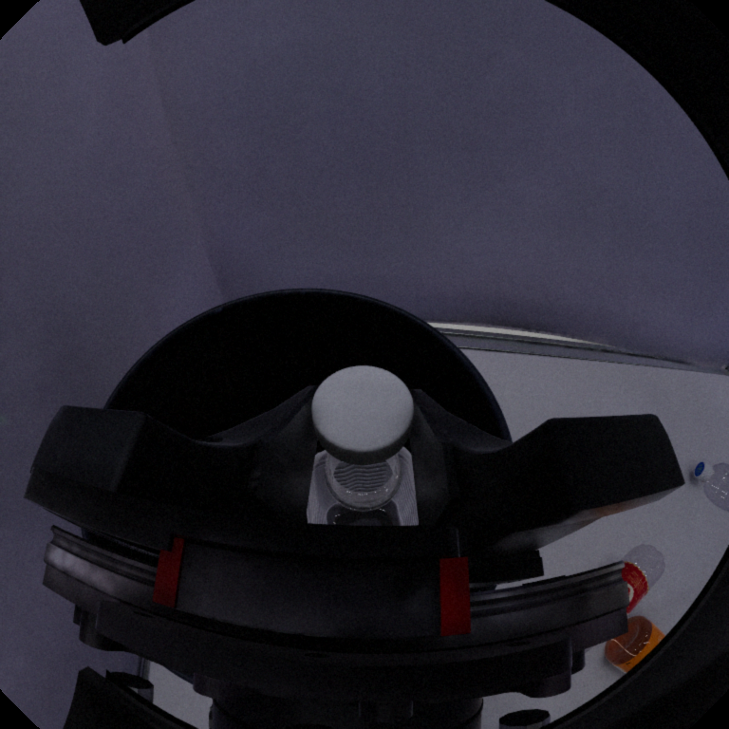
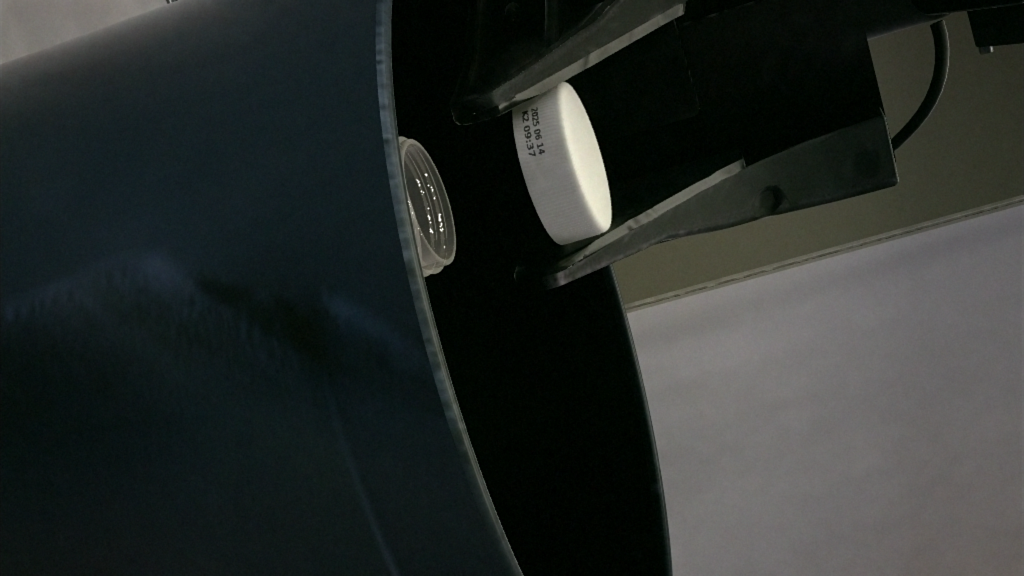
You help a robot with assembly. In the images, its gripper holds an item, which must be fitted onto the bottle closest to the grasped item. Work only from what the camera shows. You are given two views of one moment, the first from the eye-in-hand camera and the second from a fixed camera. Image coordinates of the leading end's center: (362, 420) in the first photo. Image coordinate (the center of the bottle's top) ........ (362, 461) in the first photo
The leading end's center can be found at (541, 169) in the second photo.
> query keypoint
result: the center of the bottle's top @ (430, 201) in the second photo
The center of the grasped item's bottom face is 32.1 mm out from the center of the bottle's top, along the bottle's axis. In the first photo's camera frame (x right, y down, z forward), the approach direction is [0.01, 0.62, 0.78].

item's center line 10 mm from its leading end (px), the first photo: (362, 407)
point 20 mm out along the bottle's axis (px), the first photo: (361, 444)
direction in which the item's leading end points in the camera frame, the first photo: [0.01, 0.64, 0.76]
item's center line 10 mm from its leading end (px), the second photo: (578, 158)
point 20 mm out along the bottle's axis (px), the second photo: (500, 179)
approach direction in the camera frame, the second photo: [-0.93, 0.27, 0.25]
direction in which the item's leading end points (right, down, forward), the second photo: [-0.93, 0.25, 0.28]
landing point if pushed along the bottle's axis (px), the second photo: (425, 205)
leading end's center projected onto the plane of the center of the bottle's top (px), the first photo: (363, 452)
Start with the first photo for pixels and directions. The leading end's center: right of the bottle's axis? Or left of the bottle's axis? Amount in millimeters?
1 mm right
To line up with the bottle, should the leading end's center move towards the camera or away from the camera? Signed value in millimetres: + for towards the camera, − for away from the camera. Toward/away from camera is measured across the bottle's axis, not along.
+5
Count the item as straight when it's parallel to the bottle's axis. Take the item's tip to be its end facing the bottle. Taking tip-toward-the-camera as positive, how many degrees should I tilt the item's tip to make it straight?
-2 degrees
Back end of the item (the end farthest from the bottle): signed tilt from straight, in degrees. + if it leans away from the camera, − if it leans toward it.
2°
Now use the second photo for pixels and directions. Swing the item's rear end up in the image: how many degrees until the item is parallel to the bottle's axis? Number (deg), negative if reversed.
+1
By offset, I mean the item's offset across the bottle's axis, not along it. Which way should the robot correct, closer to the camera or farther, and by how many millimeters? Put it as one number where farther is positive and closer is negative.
+5 mm
